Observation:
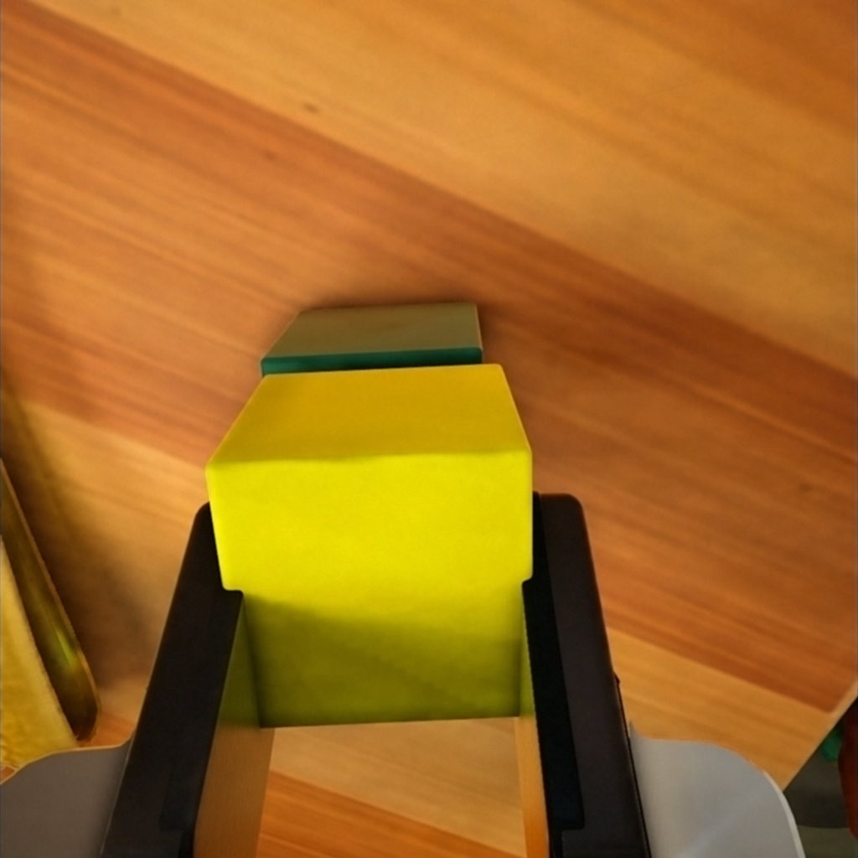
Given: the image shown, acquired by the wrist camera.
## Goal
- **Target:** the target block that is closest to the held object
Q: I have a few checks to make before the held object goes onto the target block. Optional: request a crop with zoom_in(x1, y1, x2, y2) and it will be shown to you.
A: zoom_in(160, 330, 630, 800)
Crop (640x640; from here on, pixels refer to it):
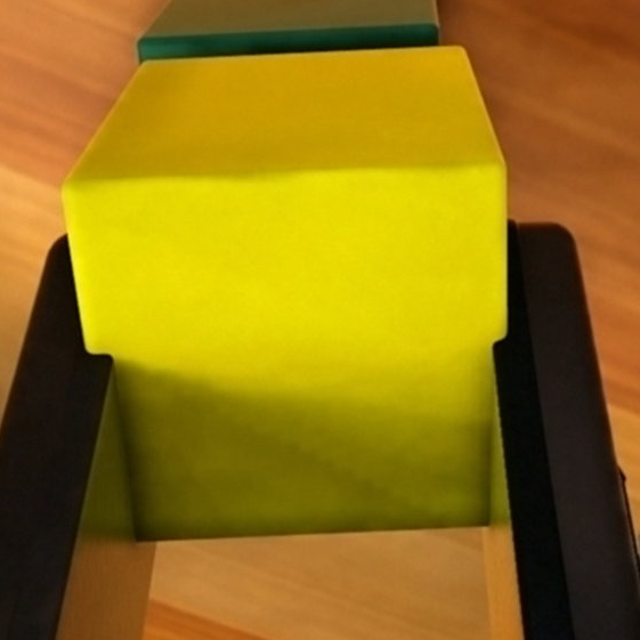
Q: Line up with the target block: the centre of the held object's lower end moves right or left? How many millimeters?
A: left, 1.9 mm
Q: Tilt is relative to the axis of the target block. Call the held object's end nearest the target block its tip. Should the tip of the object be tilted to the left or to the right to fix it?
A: The tip should be tilted to the right.
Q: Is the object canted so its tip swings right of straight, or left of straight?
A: Left
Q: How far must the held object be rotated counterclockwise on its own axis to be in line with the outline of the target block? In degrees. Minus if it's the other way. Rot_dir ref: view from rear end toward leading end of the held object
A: 0
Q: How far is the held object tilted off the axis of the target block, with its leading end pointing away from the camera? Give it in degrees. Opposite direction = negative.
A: 1
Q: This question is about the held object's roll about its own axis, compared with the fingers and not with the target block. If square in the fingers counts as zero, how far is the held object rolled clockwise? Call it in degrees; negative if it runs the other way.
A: -1
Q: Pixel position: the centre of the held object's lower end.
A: [313, 200]
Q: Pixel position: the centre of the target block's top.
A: [297, 173]
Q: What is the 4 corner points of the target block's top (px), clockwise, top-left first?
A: [132, 38], [441, 23], [449, 298], [169, 308]
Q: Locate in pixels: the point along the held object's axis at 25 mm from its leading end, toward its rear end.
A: [300, 336]
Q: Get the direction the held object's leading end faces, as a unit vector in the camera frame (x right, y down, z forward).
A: [-0.01, -0.34, 0.94]
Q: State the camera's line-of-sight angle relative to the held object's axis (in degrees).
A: 24°
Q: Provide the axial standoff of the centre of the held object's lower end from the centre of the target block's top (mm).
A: 6.0 mm
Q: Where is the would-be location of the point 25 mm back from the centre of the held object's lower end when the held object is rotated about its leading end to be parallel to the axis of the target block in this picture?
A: [288, 342]
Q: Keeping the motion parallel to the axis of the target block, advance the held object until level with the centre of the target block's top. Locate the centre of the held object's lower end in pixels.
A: [317, 175]
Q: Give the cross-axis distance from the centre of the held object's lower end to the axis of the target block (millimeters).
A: 2.0 mm
